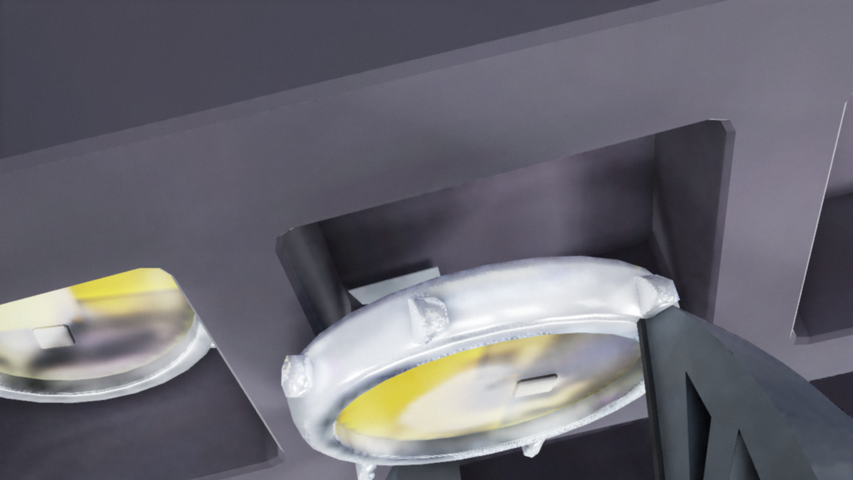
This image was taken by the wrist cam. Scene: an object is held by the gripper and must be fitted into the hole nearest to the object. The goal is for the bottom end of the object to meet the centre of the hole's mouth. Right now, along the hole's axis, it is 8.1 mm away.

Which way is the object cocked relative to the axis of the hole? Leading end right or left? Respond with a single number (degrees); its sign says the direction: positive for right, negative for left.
-1

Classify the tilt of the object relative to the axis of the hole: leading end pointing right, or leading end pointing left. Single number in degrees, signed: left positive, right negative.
+1

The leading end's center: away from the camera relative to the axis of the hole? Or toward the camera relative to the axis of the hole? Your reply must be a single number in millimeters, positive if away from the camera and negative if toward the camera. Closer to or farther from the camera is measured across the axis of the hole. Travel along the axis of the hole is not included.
-4.9

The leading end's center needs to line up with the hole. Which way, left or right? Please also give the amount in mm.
Right, 6.9 mm

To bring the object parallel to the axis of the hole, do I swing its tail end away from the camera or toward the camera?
Toward

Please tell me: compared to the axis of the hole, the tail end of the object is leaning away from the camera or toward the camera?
Away
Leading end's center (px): [479, 344]
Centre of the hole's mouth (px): [518, 305]
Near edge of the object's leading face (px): [454, 264]
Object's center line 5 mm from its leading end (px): [488, 377]
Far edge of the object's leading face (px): [497, 401]
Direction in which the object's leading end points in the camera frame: [-0.20, -0.86, 0.47]
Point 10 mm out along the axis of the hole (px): [533, 361]
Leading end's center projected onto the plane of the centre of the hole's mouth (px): [469, 299]
